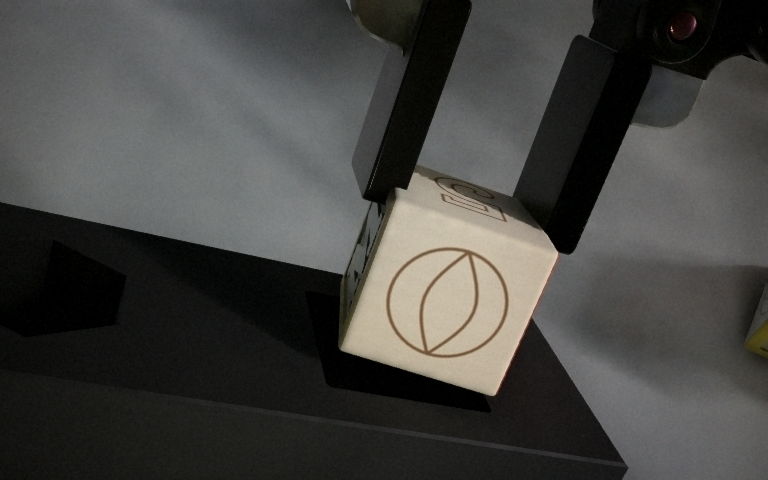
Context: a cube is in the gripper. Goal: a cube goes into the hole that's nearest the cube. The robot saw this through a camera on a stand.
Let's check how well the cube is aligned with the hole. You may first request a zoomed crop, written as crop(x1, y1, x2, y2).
crop(190, 60, 610, 480)
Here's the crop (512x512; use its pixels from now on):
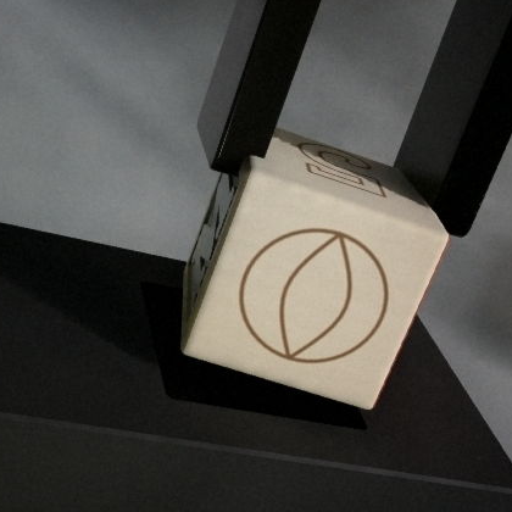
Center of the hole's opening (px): x=248, y=351
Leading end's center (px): x=270, y=339
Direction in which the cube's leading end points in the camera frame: [-0.34, 0.89, 0.32]
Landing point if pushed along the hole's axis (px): x=264, y=355
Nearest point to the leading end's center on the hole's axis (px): x=255, y=335
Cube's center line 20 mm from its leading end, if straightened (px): x=316, y=233
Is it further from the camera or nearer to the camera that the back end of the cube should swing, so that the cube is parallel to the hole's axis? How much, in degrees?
Nearer, 4°
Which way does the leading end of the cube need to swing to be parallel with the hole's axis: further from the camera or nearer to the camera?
Further
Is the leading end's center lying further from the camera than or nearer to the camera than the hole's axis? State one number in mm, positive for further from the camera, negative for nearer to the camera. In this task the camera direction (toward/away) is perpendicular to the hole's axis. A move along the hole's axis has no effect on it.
1.1
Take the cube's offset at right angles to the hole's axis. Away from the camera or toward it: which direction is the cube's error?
Away from the camera.
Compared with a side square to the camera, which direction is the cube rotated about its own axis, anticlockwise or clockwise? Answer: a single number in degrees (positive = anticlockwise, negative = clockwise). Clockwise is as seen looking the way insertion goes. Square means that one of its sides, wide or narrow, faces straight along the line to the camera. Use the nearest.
13
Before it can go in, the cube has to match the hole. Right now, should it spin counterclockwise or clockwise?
counterclockwise
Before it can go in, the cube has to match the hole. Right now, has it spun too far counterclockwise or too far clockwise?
clockwise
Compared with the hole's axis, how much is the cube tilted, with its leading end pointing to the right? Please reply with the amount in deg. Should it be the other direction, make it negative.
1
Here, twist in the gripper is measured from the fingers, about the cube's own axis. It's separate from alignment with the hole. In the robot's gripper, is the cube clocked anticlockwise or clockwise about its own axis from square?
Clockwise
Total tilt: 4°
